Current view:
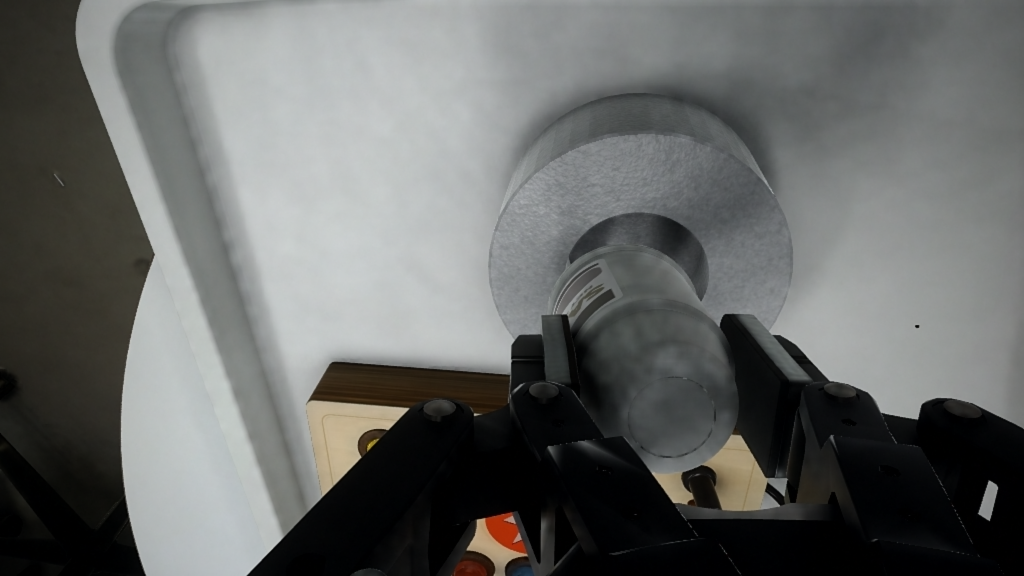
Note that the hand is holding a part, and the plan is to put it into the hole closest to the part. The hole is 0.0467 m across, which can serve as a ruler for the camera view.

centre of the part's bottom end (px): x=622, y=318
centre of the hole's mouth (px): x=636, y=277
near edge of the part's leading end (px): x=614, y=243
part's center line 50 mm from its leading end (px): x=655, y=380
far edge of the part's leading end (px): x=629, y=388
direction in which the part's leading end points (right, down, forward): [0.01, -0.24, 0.97]
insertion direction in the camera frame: [0.12, -0.50, 0.86]
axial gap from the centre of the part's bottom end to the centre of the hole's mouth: 27 mm
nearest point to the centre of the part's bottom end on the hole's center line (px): x=639, y=321
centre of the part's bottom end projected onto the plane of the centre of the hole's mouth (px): x=620, y=274
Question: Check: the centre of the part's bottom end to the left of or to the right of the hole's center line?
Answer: left
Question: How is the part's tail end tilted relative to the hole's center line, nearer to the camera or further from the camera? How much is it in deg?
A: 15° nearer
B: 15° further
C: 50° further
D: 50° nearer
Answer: A
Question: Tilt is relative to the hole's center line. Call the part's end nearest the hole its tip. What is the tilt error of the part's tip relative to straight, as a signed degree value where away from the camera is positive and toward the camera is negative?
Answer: +15°
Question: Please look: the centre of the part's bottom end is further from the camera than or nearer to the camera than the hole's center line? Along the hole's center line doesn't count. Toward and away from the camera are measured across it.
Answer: nearer
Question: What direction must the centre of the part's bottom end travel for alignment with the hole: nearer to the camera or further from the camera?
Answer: further
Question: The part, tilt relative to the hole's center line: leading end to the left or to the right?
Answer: left
